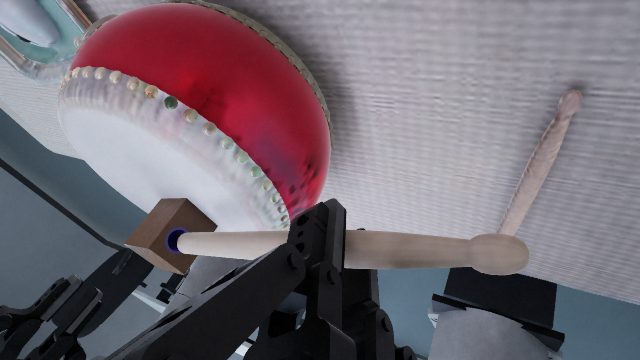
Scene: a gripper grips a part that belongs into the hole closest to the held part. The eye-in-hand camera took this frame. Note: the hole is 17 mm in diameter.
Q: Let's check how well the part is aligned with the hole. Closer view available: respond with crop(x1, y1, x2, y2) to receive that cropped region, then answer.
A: crop(150, 180, 260, 290)
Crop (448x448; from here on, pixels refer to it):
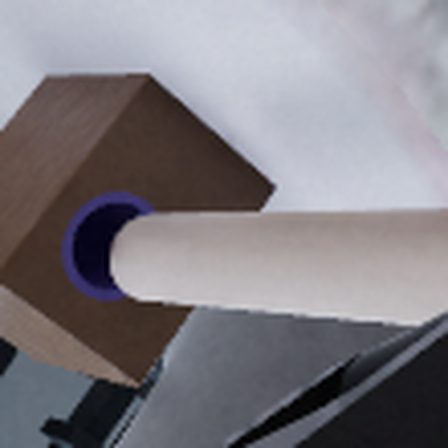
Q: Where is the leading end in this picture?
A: (148, 256)
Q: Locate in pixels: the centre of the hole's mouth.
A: (114, 245)
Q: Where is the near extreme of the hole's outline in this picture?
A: (73, 240)
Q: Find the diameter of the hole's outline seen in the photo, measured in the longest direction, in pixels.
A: 91
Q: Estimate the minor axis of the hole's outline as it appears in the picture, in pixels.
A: 80
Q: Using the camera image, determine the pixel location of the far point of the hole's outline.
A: (154, 251)
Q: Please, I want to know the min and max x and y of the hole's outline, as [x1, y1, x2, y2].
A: [72, 202, 154, 289]
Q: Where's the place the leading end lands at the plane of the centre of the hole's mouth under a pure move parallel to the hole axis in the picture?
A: (101, 250)
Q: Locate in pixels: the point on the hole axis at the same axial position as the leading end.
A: (161, 252)
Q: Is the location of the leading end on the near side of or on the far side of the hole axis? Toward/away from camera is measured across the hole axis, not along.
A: near side
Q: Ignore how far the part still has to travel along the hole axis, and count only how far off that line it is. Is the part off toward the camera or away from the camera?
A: toward the camera
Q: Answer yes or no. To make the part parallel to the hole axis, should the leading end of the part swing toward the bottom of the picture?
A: no
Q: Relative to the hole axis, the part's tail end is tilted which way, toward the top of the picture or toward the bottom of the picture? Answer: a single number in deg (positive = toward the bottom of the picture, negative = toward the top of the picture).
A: -2
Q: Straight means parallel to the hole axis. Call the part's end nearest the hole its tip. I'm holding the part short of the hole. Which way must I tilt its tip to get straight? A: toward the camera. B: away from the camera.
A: A
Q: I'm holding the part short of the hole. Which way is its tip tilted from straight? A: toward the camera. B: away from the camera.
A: B
